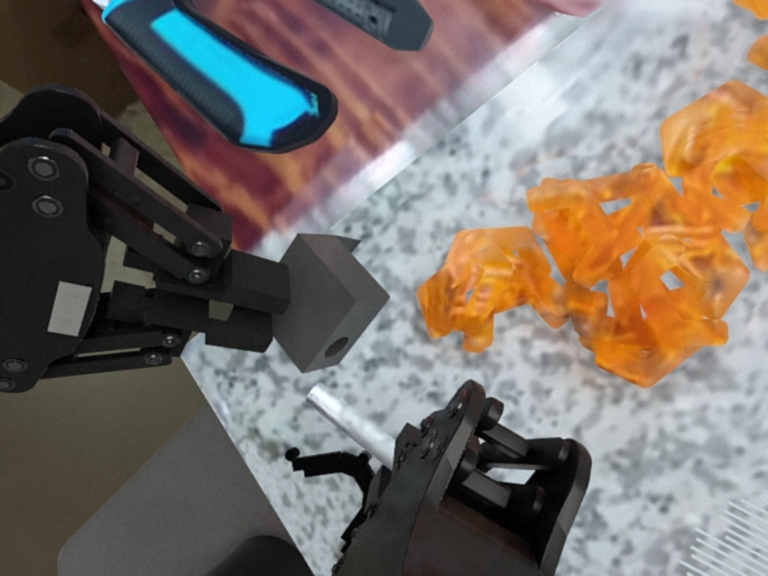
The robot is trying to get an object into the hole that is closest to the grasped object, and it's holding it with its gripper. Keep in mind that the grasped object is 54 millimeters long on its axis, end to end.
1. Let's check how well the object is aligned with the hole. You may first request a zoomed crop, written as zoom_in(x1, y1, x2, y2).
zoom_in(210, 300, 400, 490)
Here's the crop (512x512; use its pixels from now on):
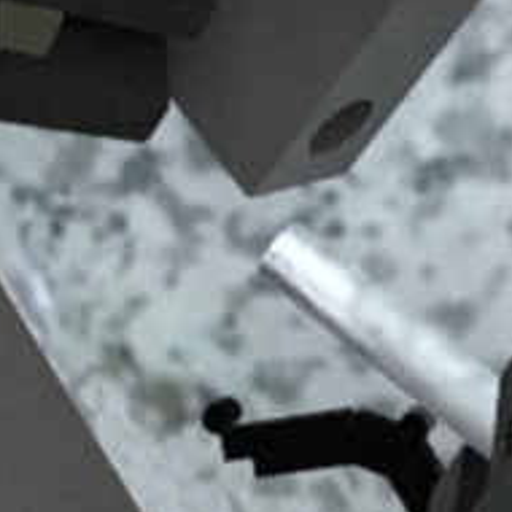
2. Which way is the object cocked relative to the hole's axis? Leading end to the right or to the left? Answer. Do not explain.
left
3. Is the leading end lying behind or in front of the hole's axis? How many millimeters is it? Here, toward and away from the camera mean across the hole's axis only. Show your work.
Leading end at [280, 250], hole at [340, 127]
Gap along the axis ≈ 9.8 mm
Pushed straight in, it lands at [234, 189]
Its miss has a component of 18.1 px toward the viewer
Scale that way ≈ 2.89 px/mm
Offset = 18.1 / 2.89 = 6.3 mm
=> in front, 6.3 mm
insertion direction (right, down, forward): [-0.62, -0.68, 0.38]
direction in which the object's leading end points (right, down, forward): [-0.78, -0.53, 0.32]
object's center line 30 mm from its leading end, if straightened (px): [435, 449]
